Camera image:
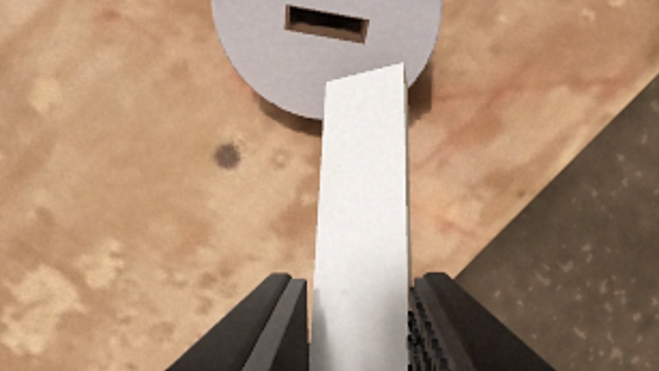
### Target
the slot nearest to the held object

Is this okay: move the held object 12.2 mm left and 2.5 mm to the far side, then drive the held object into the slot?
No. Twist the held object 26 degrees clockwise, as seen from its tail end. Then make that move, and guide it straight in.
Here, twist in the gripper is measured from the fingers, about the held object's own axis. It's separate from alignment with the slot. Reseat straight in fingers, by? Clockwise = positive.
+15°
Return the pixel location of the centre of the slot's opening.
(326, 24)
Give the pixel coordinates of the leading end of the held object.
(366, 82)
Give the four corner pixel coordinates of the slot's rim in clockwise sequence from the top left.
(290, 6), (365, 20), (360, 42), (288, 29)
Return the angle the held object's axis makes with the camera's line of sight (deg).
38 degrees
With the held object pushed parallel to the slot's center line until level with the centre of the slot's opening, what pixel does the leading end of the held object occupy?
(368, 19)
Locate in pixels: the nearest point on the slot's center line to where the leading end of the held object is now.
(321, 87)
